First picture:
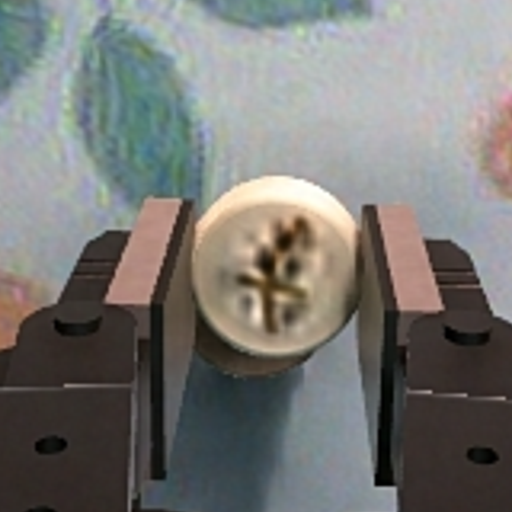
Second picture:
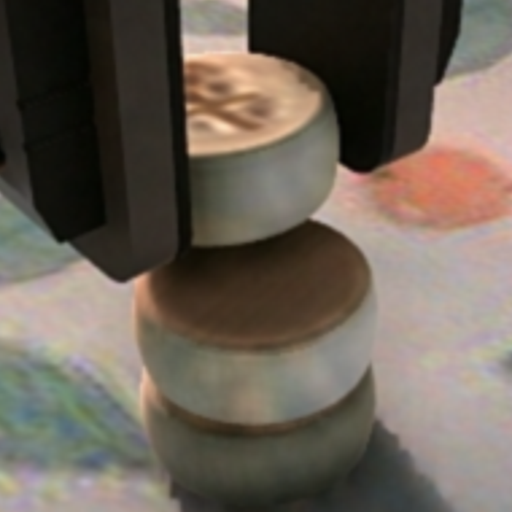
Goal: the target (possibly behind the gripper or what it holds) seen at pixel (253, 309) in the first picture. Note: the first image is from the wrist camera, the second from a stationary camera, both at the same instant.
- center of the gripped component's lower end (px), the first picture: [278, 255]
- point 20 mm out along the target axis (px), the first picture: [243, 374]
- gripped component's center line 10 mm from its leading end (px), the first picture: [276, 278]
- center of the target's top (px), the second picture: [254, 274]
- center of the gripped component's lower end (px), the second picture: [220, 189]
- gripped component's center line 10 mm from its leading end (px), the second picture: [211, 101]
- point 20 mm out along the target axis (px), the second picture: [246, 97]
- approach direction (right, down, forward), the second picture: [0.01, 0.74, 0.67]
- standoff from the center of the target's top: 3.2 mm
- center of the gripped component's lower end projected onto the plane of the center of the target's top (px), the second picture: [221, 215]
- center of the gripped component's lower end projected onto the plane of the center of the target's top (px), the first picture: [279, 246]
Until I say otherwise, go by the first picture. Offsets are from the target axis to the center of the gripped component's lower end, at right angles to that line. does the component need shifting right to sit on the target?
no
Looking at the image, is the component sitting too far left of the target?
No
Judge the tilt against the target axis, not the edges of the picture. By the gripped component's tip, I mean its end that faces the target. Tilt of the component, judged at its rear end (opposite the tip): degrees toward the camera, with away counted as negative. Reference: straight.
4°
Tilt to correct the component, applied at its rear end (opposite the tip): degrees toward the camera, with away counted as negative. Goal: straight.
-4°
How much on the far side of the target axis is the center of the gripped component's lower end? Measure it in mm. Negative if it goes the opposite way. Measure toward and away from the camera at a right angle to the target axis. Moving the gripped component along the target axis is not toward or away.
-10.6
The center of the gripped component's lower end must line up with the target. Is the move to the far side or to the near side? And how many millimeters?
10.6 mm to the far side
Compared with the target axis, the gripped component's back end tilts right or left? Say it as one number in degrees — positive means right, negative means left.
0
